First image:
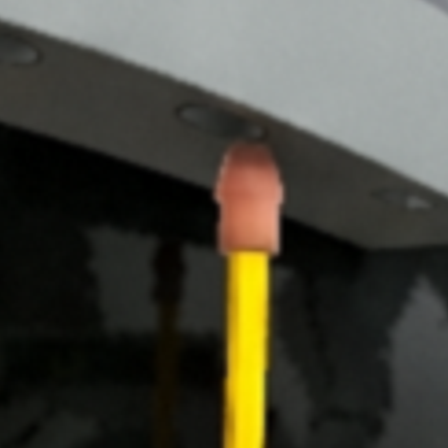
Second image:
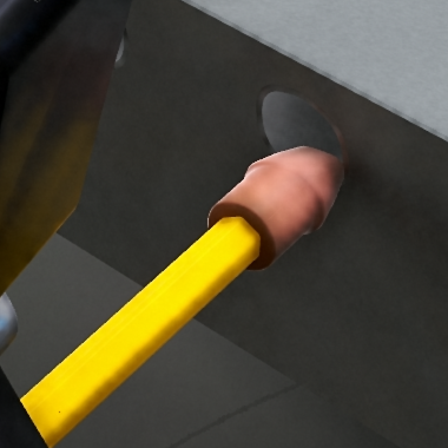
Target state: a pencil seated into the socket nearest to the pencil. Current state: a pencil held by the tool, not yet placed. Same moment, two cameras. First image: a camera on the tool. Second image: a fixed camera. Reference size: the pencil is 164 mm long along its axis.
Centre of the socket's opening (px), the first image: [221, 123]
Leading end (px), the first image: [249, 145]
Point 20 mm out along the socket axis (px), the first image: [199, 216]
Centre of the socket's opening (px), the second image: [301, 137]
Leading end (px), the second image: [322, 161]
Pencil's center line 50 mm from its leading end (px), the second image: [128, 339]
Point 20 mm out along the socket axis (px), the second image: [206, 199]
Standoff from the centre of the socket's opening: 0.25 cm
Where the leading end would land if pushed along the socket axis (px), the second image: [334, 154]
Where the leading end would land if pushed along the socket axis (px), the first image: [251, 134]
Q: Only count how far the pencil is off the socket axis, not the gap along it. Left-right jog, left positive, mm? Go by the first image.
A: 6.4 mm
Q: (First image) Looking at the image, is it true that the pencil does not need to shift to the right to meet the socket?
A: Yes
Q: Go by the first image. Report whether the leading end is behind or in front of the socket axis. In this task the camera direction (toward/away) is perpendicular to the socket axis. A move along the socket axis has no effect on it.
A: Behind
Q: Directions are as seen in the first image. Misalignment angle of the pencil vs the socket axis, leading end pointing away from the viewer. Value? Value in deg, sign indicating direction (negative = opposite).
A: -1
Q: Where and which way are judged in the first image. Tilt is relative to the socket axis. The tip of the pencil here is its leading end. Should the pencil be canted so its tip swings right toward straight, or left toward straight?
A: Right
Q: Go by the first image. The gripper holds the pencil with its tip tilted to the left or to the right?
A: The tip is tilted to the left.
